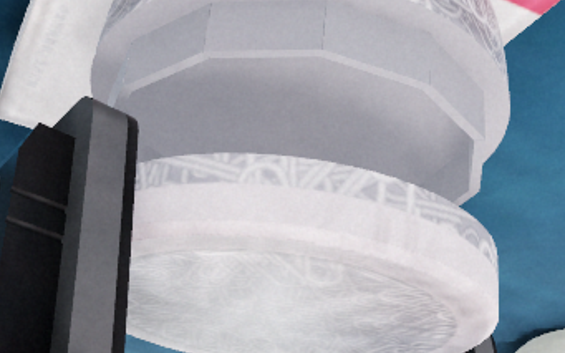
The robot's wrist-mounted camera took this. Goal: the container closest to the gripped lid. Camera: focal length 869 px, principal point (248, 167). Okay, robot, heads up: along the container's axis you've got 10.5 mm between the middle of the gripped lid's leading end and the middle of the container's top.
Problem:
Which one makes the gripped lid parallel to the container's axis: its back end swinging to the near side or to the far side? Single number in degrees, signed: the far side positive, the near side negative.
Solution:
-3

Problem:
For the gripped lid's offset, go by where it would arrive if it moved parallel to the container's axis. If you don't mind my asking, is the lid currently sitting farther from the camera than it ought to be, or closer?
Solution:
farther
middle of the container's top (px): (290, 164)
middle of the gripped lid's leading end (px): (279, 252)
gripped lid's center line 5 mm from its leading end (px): (276, 284)
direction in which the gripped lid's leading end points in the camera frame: [0.12, -0.89, 0.45]
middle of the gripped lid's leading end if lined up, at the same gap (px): (283, 229)
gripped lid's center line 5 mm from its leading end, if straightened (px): (276, 283)
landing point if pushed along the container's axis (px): (285, 190)
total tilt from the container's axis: 3°
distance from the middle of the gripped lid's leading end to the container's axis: 8 mm
